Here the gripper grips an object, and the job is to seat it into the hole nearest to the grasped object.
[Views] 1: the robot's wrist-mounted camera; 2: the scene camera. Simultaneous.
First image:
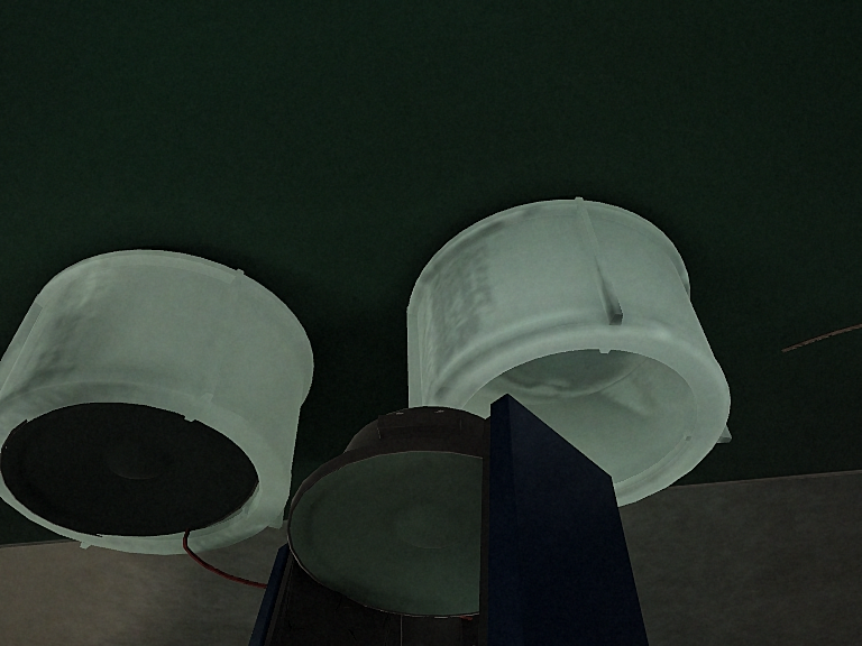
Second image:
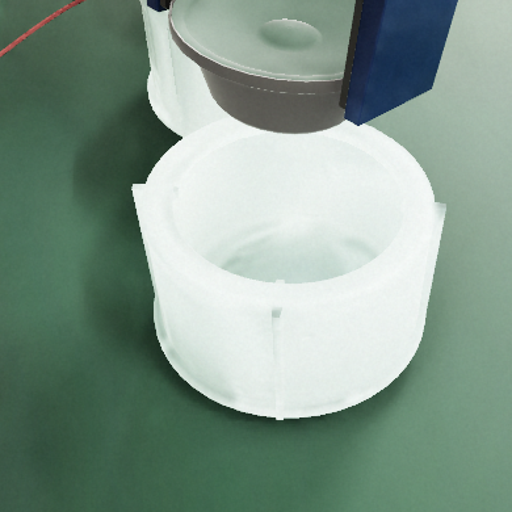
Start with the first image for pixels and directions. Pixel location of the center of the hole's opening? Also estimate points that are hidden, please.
(573, 436)
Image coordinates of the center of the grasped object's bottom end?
(433, 459)
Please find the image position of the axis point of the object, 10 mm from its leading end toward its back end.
(431, 500)
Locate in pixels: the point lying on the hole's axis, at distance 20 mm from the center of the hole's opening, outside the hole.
(593, 523)
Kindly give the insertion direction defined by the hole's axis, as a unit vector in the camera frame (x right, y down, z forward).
[-0.04, -0.68, 0.73]
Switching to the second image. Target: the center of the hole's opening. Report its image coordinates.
(290, 195)
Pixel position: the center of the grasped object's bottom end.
(285, 98)
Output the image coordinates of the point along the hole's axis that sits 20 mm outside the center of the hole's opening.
(289, 118)
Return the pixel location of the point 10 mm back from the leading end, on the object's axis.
(288, 59)
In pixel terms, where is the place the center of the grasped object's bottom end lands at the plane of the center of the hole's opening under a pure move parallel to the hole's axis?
(285, 112)
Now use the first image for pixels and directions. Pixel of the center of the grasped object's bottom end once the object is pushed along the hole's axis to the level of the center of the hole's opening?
(432, 442)
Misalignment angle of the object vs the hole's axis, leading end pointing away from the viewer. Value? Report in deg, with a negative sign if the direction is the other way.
+5
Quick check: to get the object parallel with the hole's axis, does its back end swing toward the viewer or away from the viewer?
Away
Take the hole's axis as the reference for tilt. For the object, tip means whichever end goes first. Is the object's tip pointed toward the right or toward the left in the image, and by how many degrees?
Toward the right, 3°
